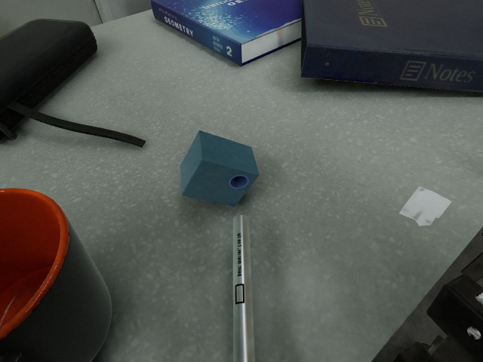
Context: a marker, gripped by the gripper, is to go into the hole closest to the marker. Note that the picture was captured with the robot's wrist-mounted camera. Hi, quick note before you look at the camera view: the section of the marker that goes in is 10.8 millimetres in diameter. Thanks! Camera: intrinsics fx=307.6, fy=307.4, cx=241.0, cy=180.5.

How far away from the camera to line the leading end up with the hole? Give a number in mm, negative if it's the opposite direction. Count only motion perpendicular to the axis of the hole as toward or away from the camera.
0.5

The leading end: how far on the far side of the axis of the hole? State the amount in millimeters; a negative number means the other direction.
-0.5

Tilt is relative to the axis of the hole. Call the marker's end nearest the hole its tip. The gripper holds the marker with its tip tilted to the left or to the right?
The tip is tilted to the right.

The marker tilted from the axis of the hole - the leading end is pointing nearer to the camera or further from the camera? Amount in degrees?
0°

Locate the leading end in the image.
[240, 218]

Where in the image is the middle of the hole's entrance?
[238, 181]

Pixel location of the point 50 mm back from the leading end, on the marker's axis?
[242, 291]

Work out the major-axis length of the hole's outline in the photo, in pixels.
17 px

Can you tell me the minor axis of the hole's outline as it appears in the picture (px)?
11 px

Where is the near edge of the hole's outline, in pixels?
[237, 176]

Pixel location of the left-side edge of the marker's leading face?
[232, 218]

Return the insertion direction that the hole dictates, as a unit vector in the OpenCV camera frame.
[-0.16, -0.73, 0.67]

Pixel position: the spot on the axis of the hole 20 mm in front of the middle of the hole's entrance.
[243, 202]

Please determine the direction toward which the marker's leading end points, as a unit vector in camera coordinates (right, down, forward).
[-0.02, -0.75, 0.67]

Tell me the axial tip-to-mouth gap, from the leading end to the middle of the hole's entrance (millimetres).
33.0 mm

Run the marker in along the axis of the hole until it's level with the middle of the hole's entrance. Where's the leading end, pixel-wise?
[233, 182]

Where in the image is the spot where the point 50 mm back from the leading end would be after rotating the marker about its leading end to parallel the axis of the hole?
[254, 289]

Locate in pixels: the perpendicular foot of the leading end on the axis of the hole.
[246, 217]
